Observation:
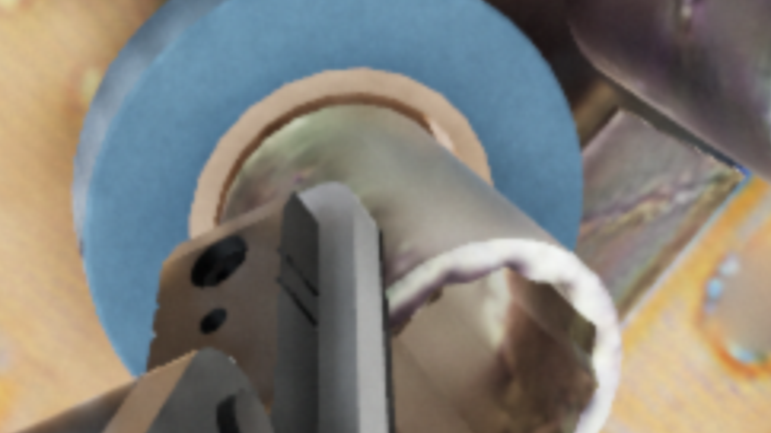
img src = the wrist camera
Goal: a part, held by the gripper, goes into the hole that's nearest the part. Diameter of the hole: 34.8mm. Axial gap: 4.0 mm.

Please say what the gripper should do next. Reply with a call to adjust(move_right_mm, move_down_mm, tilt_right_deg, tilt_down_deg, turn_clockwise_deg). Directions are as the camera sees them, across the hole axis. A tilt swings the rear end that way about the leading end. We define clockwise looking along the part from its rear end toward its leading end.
adjust(2.0, 1.7, -5, -5, 0)
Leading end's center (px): x=338, y=221
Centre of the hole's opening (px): x=345, y=221
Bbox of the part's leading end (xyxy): [218, 103, 453, 335]
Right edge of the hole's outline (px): x=471, y=209
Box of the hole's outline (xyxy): [214, 92, 470, 345]
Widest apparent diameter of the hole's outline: 269 px
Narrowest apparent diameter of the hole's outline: 240 px
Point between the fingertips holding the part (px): x=371, y=393
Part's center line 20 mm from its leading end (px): x=401, y=297
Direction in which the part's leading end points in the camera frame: [-0.33, -0.27, 0.91]
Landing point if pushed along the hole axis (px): x=330, y=210
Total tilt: 7°
